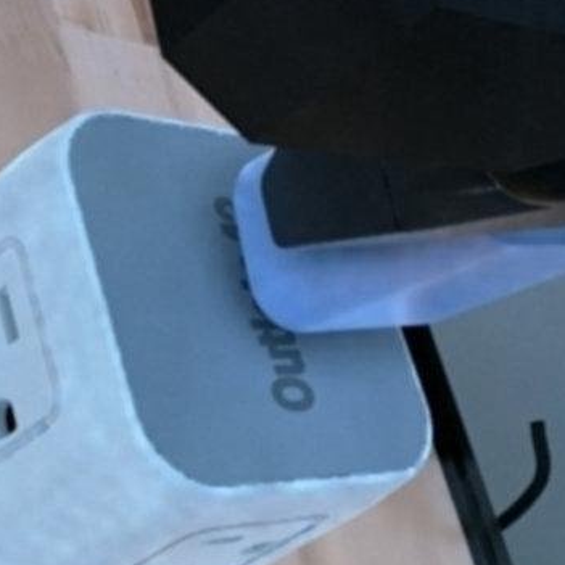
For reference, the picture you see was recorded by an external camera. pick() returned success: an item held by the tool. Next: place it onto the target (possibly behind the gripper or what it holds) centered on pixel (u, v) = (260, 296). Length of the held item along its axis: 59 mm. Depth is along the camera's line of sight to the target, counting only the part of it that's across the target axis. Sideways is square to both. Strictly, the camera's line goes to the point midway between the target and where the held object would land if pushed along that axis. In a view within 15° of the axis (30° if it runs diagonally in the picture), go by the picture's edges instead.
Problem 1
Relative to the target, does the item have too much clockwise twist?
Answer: No.
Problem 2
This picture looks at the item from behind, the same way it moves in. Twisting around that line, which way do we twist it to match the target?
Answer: Clockwise.
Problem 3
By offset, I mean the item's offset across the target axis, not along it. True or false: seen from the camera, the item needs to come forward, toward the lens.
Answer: True
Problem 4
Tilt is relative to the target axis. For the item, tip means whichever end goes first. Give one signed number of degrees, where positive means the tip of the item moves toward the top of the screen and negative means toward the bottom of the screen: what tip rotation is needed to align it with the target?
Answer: -7
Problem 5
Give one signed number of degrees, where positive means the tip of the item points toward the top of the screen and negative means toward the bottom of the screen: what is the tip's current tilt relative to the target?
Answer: 7
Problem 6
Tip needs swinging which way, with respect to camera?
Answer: Toward the camera.
